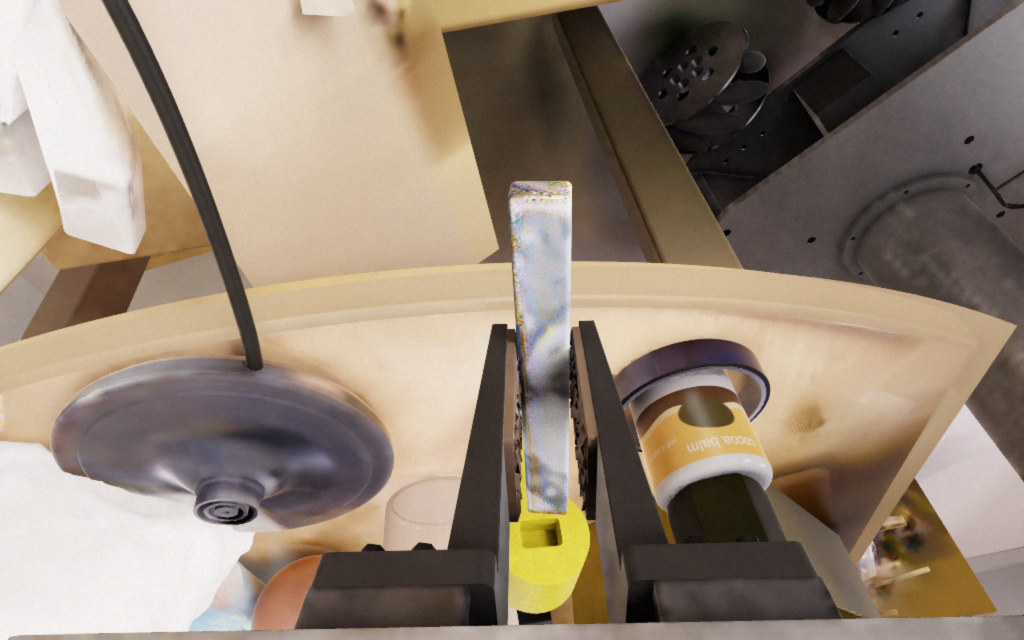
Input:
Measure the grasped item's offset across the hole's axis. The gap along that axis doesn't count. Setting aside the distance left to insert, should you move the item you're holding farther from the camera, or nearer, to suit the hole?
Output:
Farther
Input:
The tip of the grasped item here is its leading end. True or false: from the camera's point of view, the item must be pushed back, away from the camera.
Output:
True
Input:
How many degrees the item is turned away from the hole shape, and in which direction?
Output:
12° clockwise
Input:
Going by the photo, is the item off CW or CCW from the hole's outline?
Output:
It's off 12° CW.
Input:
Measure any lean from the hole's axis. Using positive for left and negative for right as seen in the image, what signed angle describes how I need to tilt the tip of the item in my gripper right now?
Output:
8°
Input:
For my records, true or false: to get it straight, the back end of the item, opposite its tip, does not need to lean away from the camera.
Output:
True
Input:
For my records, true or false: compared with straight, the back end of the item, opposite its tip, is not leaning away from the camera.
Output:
False
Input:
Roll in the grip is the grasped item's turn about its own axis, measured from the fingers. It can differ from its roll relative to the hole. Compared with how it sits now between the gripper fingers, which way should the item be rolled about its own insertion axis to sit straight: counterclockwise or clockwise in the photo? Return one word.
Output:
counterclockwise
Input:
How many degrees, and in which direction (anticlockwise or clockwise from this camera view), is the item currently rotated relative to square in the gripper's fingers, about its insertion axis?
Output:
6°, clockwise
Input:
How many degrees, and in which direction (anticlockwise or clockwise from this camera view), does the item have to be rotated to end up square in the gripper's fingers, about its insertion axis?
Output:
6°, anticlockwise
